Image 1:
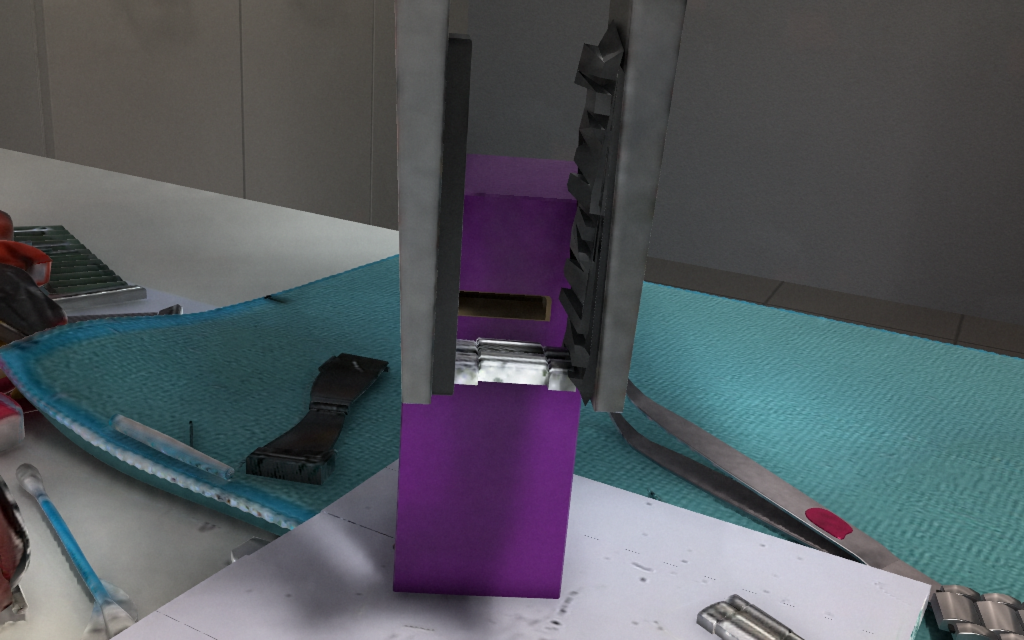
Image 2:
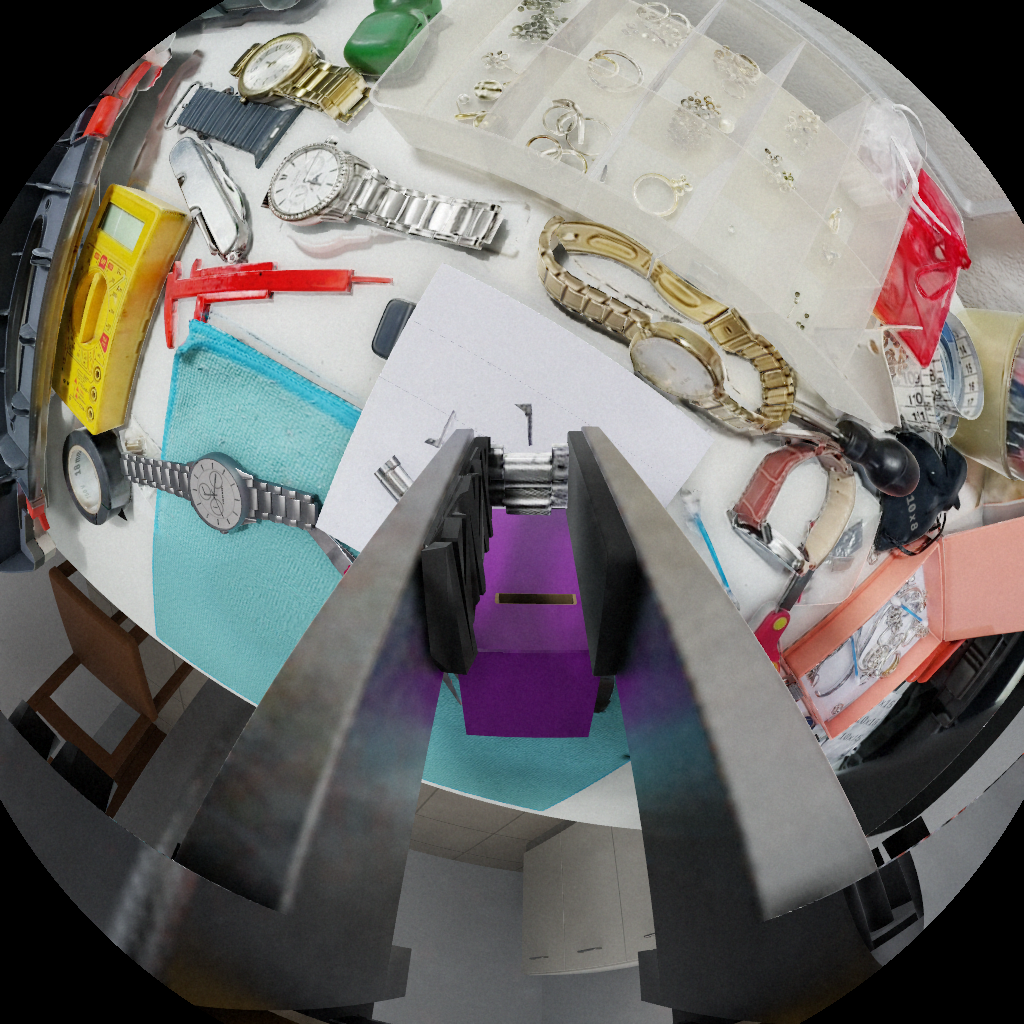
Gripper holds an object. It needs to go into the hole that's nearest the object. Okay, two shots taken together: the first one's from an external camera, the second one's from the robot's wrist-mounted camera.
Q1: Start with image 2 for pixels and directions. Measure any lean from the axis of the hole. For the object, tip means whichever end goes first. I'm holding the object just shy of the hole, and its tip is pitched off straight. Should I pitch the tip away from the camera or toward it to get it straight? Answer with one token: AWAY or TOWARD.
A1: TOWARD
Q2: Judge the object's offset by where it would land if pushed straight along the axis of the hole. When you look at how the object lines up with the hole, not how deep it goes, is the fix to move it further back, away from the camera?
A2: Yes
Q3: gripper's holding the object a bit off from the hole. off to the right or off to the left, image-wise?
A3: to the left
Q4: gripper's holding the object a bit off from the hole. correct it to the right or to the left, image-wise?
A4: to the right
